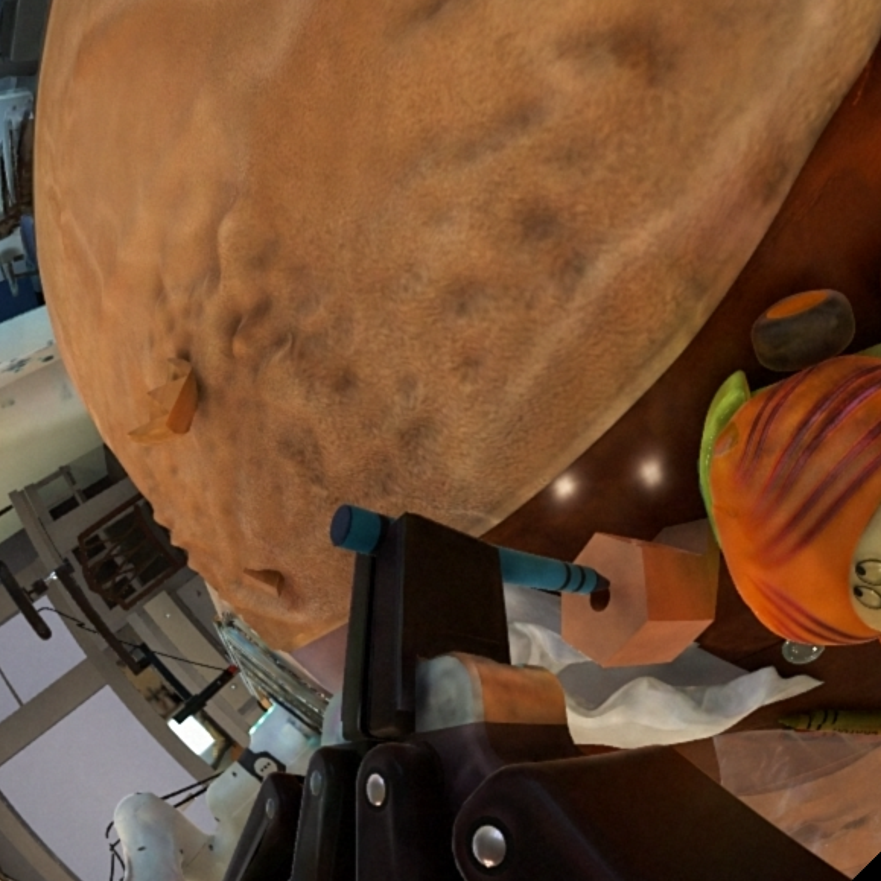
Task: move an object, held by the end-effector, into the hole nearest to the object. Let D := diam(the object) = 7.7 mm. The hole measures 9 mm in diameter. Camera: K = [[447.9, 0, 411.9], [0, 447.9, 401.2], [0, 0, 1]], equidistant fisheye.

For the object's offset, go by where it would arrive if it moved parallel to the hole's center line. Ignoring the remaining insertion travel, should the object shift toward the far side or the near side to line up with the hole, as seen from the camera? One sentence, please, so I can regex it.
It should shift toward the far side.
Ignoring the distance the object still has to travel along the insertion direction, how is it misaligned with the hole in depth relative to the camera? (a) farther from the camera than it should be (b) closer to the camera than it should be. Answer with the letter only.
b
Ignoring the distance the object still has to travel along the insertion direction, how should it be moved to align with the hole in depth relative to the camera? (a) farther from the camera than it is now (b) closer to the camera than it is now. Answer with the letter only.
a
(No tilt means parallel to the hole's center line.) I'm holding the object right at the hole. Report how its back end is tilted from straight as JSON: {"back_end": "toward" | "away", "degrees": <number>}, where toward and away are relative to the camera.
{"back_end": "toward", "degrees": 15}
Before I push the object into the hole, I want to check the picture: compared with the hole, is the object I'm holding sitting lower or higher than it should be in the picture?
higher
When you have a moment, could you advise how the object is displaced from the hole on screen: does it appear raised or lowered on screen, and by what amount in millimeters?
Raised, 4.2 mm
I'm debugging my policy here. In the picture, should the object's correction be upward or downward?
Downward
